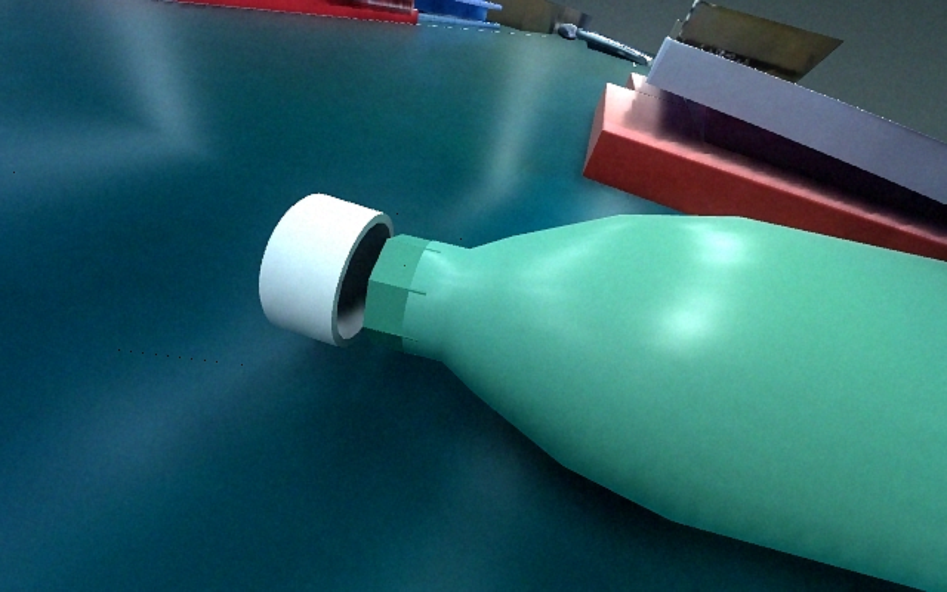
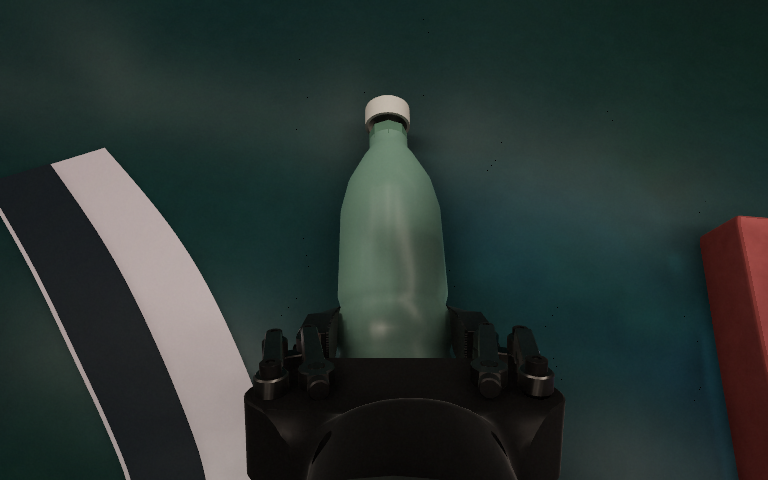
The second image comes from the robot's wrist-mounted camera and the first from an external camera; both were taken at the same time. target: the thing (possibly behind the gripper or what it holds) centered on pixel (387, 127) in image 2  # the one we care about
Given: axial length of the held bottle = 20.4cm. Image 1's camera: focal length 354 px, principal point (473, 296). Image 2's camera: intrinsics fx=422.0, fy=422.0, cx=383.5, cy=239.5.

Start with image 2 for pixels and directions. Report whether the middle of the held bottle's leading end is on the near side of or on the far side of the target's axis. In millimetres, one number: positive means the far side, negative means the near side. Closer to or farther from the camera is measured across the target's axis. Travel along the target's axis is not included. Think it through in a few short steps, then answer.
Image 2: leading end at (388, 133), target at (387, 127)
Image 1: leading end at (387, 288), target at (367, 281)
Let g be the gap along the axis, d the offset away from image 2's camera, and s the offset to the right in image 2
s ≈ 0.3 mm
In image 2 it looks 3.9 mm out along the axis: 0.79 g + 0.61 d = 3.9
In image 1 it looks 0.1 mm across the axis (down is positive): 0.73 d - 0.69 s = 0.1
Solving: g = 4.6 mm, d = 0.4 mm
So: 0.4

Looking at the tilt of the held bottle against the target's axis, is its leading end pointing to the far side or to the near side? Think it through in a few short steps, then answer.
If it were straight, the held bottle would be seen about 53° from end-on
It's seen about 48° from end-on
Its tail end leans 53 - 48 = 5° to the near side, so its leading end points to the far side
So: far side

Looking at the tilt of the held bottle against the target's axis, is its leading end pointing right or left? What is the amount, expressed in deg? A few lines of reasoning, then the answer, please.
Leading end at (388, 133)
50 mm back along its center line: (389, 195)
If it were straight, that would be at (388, 198)
The difference has a component of 0.9 px right
At about 1.6 px/mm, that's 0.9 / 1.6 = 0.6 mm
Its tail end leans asin(0.6 / 50) = 1° that way, so its leading end points left
So: 1° left
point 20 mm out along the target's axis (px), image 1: (453, 308)
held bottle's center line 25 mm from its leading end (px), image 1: (497, 315)
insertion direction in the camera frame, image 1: [-0.95, -0.30, 0.02]
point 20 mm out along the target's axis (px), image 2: (387, 151)
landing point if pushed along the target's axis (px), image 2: (388, 127)
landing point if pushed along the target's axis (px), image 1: (367, 281)

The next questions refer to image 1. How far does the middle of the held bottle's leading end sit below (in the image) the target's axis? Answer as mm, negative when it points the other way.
0.1
